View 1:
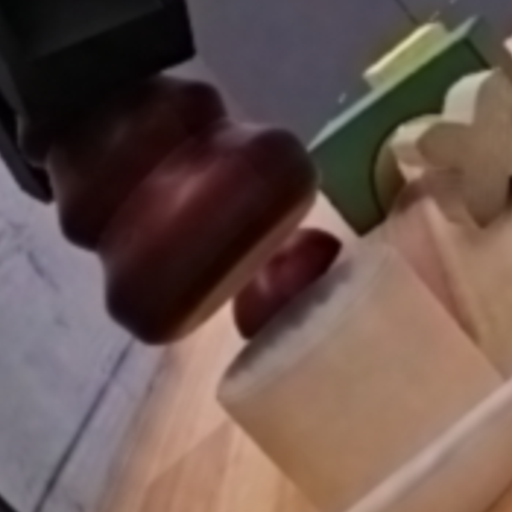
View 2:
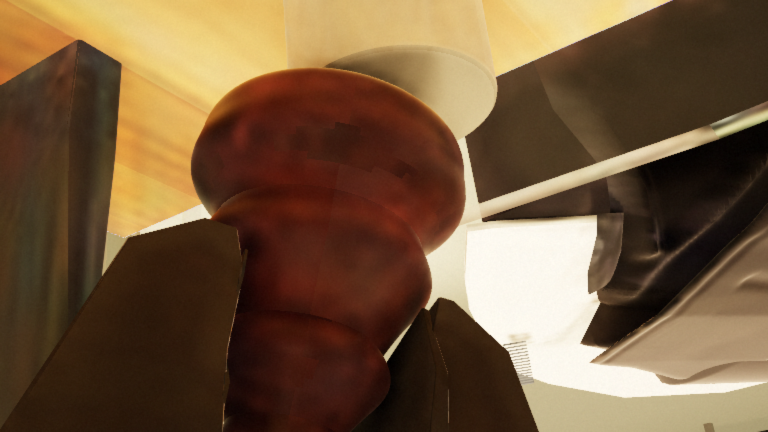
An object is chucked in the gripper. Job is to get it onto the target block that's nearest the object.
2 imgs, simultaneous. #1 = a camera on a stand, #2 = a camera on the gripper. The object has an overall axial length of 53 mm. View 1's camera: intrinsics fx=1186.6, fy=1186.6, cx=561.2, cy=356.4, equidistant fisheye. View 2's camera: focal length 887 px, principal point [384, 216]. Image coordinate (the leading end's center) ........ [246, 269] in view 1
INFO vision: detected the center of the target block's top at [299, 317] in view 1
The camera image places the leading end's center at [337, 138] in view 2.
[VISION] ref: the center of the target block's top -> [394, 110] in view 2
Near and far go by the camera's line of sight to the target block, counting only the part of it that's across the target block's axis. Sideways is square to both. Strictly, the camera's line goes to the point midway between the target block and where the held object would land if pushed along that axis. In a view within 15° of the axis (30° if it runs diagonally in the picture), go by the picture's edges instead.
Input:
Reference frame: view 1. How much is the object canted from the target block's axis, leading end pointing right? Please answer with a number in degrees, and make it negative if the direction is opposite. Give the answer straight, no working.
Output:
4
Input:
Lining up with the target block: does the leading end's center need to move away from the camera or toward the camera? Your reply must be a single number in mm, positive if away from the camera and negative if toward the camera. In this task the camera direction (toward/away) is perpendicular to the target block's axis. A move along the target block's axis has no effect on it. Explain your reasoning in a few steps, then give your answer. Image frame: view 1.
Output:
View 1: leading end at [246, 269], target block at [299, 317]
View 2: leading end at [337, 138], target block at [394, 110]
Let g be the gap along the axis, d the offset away from view 1's camera, and s the offset to the right in view 1
s ≈ -1.1 mm
In view 1 it looks 9.1 mm out along the axis: 0.98 g + 0.18 d = 9.1
In view 2 it looks -7.6 mm across the axis (right is positive): -0.66 d + 0.75 s = -7.6
Solving: g = 7.4 mm, d = 10.3 mm
Answer: -10.3
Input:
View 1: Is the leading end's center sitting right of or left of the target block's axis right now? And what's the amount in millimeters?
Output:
left, 1.1 mm
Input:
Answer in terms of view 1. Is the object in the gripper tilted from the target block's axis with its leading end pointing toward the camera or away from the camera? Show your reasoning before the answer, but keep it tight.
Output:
If it were straight, the object would be seen about 83° from end-on
It's seen about 96° from end-on
Its tail end leans 96 - 83 = 13° away from the camera, so its leading end points toward the camera
Answer: toward
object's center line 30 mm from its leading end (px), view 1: [89, 110]
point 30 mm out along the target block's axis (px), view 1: [138, 128]
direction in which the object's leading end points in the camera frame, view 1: [0.71, 0.70, 0.13]
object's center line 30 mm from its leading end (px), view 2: [296, 358]
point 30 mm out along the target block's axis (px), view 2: [419, 318]
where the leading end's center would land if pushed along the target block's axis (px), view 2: [333, 89]
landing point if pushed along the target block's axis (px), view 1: [283, 312]
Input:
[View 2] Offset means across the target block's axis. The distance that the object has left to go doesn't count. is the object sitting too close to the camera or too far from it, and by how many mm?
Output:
too close to the camera, 6.7 mm
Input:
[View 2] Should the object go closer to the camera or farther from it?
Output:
Farther
